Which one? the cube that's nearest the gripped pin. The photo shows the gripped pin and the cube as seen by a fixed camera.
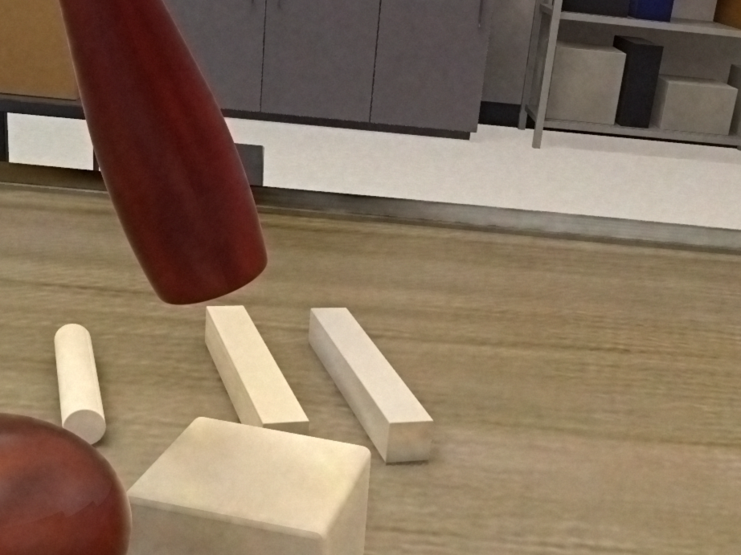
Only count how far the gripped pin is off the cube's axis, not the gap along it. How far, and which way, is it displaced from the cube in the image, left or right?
7.2 mm left

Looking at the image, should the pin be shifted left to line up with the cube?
No

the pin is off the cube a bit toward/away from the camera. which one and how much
away, 8.3 mm

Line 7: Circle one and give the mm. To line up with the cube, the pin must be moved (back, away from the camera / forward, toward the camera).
Forward, toward the camera, 8.3 mm

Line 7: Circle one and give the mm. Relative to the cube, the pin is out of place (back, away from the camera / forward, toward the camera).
Back, away from the camera, 8.3 mm

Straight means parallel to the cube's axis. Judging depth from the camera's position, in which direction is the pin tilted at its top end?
Toward the camera's position

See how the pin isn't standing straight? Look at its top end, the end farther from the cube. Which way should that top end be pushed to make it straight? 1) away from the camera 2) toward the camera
1

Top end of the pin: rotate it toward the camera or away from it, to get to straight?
Away

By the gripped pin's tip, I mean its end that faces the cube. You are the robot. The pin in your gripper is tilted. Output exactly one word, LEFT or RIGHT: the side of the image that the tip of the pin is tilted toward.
RIGHT
